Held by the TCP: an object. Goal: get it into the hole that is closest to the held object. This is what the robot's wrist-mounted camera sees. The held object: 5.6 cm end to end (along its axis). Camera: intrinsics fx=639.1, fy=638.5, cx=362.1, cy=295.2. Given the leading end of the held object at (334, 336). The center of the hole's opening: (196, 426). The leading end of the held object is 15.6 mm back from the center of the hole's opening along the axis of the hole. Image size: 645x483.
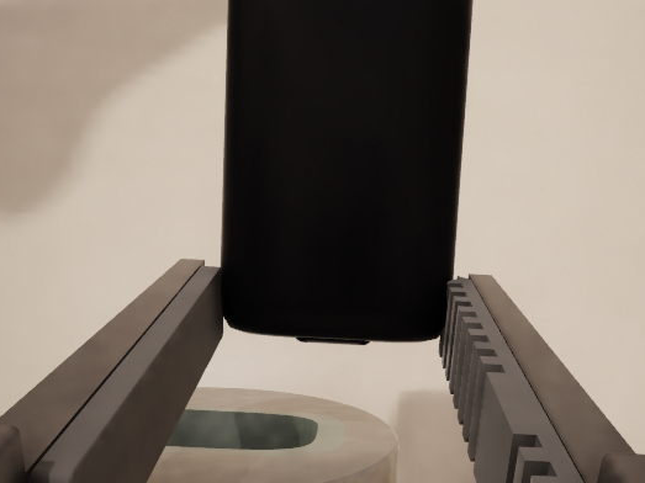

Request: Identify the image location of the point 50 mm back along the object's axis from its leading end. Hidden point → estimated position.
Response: (350, 11)
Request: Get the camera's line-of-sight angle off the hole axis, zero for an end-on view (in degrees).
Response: 75.3°
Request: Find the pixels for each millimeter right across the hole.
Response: 6.4
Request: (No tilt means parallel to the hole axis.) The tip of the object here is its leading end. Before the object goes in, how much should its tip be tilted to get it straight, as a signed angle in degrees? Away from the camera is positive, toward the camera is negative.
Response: -3.9°
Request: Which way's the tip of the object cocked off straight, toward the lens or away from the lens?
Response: Away
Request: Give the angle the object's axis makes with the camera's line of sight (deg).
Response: 79.5°
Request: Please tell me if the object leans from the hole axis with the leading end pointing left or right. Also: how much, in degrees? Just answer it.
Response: right, 0.3°
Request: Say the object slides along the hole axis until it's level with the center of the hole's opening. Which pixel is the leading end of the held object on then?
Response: (330, 432)
